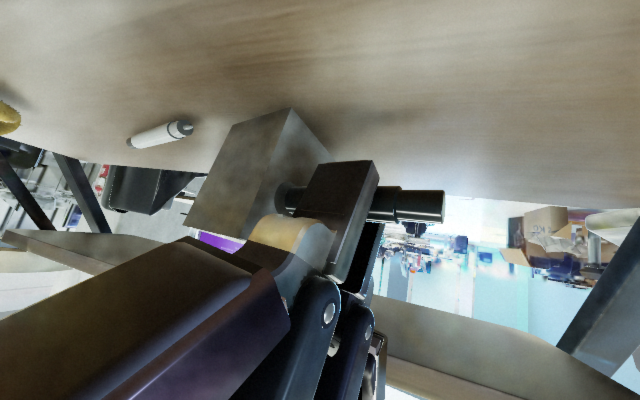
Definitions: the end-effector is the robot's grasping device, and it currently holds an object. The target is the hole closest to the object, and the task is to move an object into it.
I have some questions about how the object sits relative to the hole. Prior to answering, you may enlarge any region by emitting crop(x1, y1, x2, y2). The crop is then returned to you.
crop(230, 150, 330, 250)
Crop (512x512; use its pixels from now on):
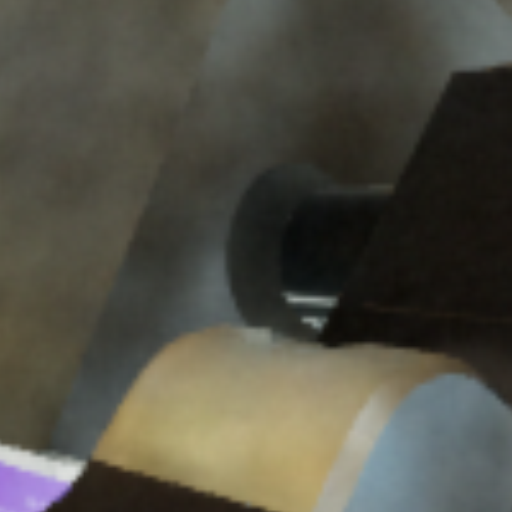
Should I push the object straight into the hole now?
Yes. It's lined up and straight, so slide it straight in.
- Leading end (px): (327, 258)
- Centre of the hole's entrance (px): (297, 254)
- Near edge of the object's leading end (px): (276, 256)
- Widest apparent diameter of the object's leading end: 140 px
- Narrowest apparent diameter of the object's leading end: 97 px
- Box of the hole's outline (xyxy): [226, 162, 357, 347]
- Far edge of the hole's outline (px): (358, 257)
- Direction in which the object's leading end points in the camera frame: [-0.81, -0.03, 0.59]
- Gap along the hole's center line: 5.1 mm
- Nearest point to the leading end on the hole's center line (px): (339, 256)
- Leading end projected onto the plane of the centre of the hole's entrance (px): (284, 256)
